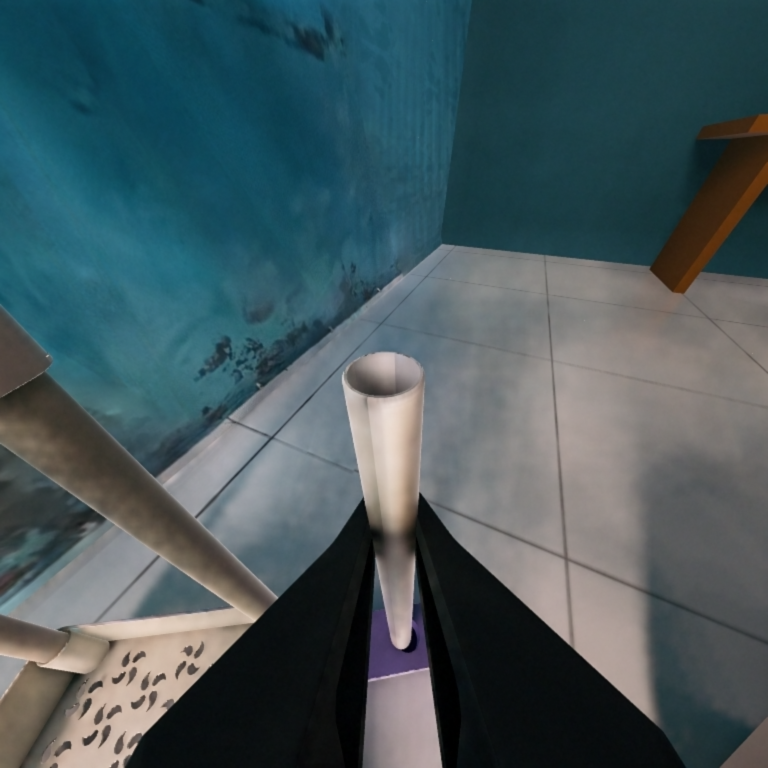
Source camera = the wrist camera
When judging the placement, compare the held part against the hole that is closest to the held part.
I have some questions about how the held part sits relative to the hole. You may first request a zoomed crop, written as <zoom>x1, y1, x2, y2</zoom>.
<zoom>350, 580, 450, 680</zoom>
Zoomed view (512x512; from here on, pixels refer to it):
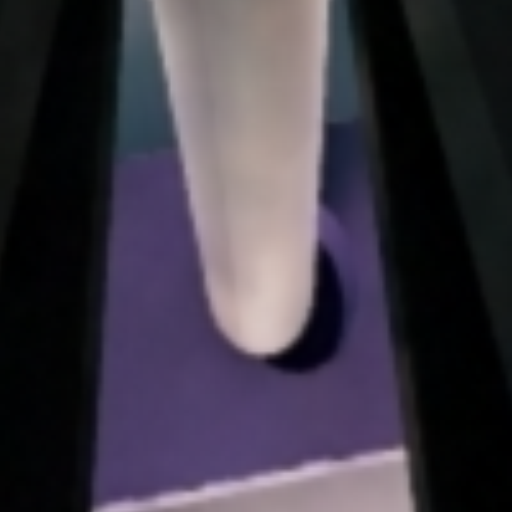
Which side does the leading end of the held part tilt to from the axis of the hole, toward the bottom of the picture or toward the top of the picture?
down
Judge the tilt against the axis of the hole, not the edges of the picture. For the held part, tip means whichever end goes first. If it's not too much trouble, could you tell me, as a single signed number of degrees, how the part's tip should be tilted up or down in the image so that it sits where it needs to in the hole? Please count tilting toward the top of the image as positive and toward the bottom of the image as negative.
+3°
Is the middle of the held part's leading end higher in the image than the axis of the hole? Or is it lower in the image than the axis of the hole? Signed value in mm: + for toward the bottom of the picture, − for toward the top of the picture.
0.7
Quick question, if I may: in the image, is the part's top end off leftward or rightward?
It is off 3° leftward.
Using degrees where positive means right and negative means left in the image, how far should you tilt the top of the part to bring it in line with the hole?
3°
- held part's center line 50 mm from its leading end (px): (254, 201)
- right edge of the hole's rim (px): (358, 279)
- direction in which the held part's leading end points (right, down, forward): [0.05, 0.79, 0.61]
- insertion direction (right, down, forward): [-0.01, 0.76, 0.65]
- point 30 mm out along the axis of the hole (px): (306, 248)
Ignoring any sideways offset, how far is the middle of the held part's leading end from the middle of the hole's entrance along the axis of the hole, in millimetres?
Unclear when looking along the axis: probably 0 to 10 mm. A look from the side would help.
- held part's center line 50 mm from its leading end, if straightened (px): (278, 224)
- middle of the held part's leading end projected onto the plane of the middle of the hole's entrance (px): (258, 286)
